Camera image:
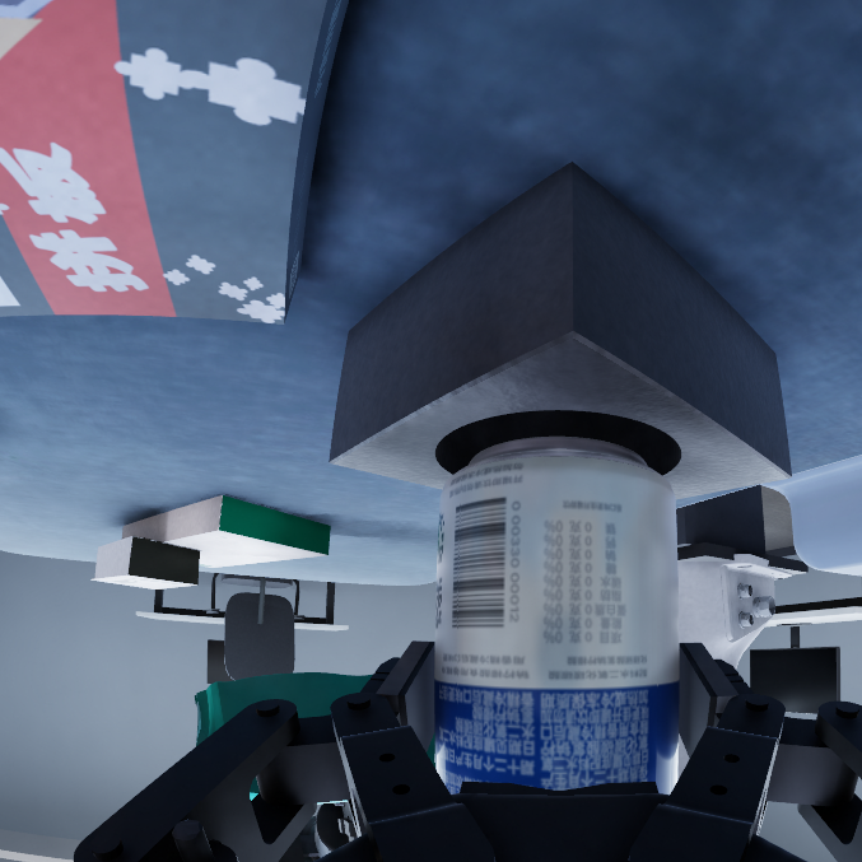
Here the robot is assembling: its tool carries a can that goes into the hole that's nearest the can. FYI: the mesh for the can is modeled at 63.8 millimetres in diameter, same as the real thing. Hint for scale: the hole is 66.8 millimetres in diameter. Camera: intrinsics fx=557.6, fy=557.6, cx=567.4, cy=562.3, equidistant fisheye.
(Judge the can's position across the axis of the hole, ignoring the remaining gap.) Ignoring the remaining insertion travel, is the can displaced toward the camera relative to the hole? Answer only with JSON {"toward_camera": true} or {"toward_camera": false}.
{"toward_camera": false}
